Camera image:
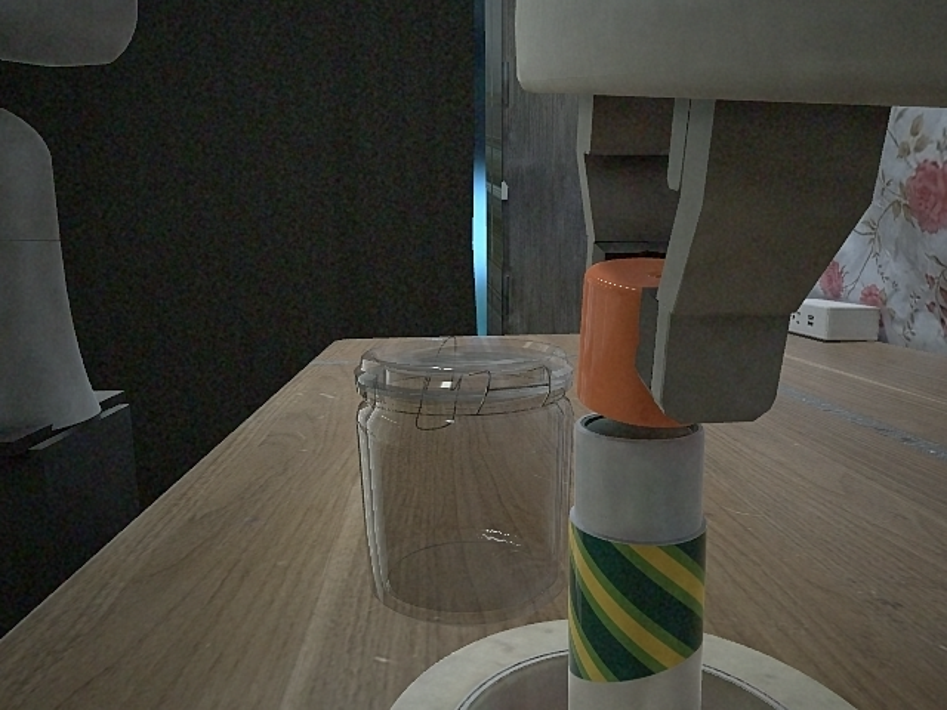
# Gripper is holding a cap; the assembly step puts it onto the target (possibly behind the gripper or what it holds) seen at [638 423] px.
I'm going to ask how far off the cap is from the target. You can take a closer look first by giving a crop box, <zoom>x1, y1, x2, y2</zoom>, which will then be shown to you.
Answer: <zoom>520, 200, 810, 490</zoom>
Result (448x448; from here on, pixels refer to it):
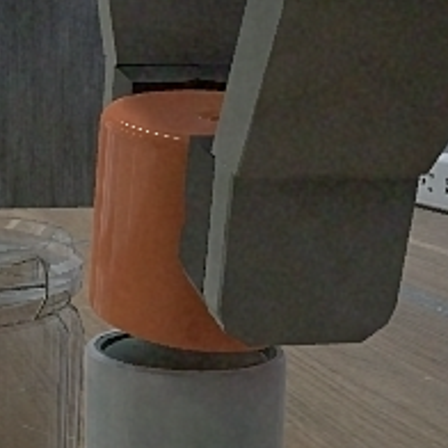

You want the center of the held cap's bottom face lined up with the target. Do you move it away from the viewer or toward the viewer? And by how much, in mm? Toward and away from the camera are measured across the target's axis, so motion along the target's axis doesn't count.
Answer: 1.1 mm toward

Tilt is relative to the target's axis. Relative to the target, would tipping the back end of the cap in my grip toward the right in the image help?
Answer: No

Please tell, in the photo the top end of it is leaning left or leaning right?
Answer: right

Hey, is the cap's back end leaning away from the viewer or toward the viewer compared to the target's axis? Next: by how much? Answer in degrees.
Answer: 11.3° toward

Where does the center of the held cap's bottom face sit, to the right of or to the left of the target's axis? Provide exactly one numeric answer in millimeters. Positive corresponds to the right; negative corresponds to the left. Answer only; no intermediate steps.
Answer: 1.3

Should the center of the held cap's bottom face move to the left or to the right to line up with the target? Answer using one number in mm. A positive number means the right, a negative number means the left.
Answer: -1.3

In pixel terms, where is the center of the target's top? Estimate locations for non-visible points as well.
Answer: (184, 346)

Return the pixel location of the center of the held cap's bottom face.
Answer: (195, 303)

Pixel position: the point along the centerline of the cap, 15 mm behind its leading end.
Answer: (207, 189)

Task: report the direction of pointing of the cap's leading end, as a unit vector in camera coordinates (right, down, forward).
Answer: [-0.01, 0.93, 0.35]

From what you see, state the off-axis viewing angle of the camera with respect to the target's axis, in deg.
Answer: 75.7

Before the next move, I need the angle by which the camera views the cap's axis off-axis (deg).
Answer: 66.7

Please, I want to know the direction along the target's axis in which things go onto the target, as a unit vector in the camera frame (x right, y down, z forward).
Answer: [0.02, 0.99, 0.15]

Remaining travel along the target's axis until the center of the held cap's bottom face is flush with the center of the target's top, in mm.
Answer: 5.2 mm

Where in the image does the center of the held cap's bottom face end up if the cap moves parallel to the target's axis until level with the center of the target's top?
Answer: (194, 344)
